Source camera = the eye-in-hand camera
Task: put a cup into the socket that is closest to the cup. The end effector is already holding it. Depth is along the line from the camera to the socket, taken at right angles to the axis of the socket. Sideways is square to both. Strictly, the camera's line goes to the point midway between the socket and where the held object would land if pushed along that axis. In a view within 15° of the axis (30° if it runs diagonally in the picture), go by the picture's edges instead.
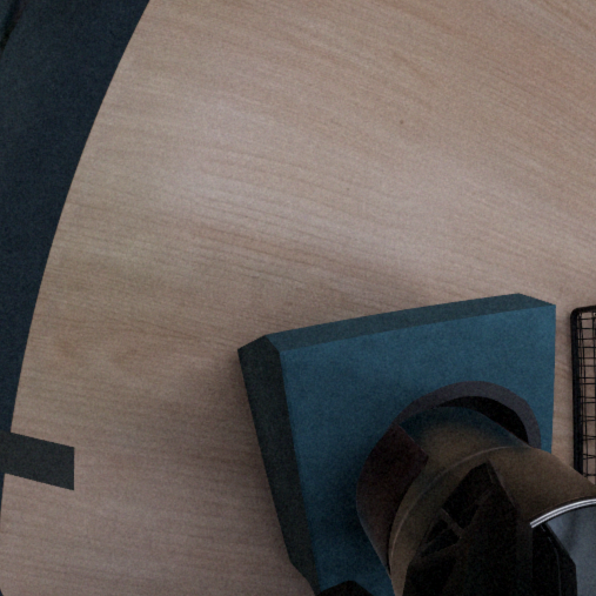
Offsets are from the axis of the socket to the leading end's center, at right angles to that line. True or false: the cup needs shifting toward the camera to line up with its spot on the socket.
False
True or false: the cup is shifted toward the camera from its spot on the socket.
True
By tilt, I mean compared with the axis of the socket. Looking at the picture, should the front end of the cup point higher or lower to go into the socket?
lower
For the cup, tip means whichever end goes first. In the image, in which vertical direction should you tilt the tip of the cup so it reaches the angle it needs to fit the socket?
Down
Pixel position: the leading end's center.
(435, 482)
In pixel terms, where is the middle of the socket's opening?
(460, 473)
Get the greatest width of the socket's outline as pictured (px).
165
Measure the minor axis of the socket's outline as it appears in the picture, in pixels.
129
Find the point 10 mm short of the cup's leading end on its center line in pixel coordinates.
(446, 494)
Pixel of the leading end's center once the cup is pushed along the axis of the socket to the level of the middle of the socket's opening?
(415, 462)
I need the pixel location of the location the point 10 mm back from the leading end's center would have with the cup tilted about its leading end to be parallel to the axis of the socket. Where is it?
(447, 493)
